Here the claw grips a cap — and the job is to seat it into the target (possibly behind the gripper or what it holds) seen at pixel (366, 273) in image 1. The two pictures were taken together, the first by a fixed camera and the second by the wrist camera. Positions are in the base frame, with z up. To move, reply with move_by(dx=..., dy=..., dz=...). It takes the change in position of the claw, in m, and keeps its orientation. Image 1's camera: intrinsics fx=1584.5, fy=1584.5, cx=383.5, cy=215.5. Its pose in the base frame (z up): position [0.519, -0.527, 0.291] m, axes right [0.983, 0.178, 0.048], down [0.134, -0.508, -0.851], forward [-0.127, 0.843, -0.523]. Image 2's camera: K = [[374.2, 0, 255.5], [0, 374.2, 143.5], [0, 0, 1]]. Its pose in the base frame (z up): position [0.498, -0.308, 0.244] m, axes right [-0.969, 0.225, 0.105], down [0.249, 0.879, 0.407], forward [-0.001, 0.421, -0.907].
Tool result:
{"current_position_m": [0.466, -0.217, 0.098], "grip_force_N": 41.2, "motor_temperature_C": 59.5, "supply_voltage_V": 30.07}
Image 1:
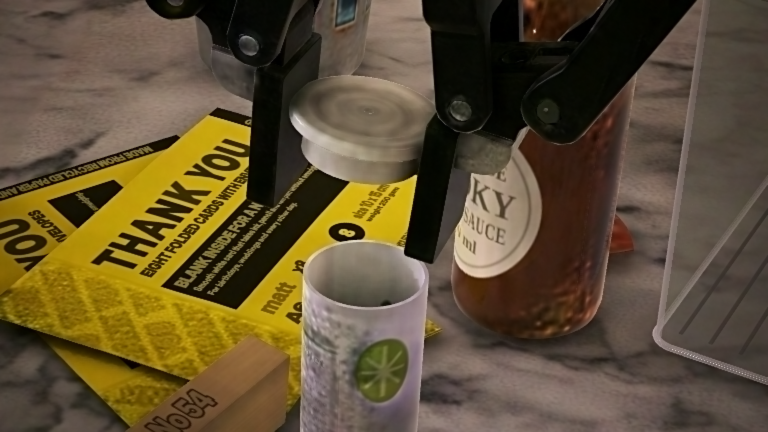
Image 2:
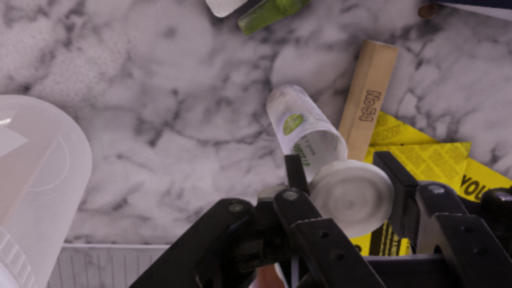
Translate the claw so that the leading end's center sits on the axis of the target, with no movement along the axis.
move_by(dx=0.002, dy=0.000, dz=0.000)
